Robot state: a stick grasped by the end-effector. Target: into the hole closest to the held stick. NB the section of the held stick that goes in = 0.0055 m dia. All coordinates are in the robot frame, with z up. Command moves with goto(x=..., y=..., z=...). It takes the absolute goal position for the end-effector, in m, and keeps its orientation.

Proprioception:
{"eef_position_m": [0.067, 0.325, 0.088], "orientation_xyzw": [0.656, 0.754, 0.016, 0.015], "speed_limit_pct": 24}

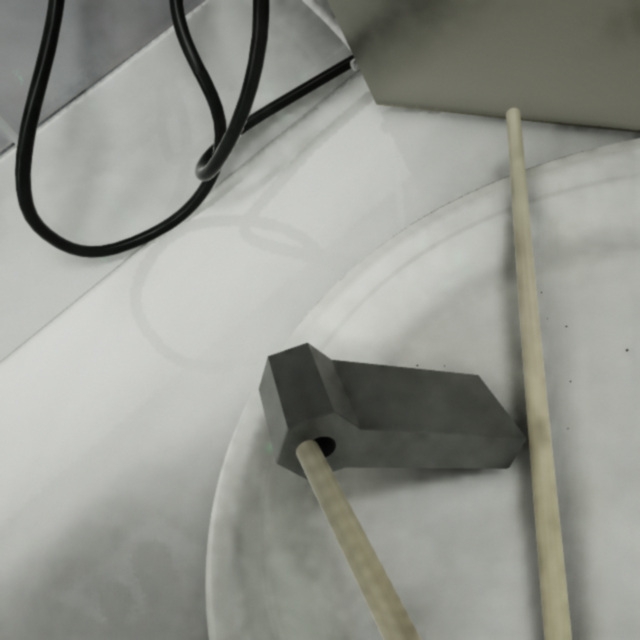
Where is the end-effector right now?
[0.067, 0.325, 0.088]
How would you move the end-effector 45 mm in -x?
goto(x=0.022, y=0.325, z=0.088)
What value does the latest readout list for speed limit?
24%
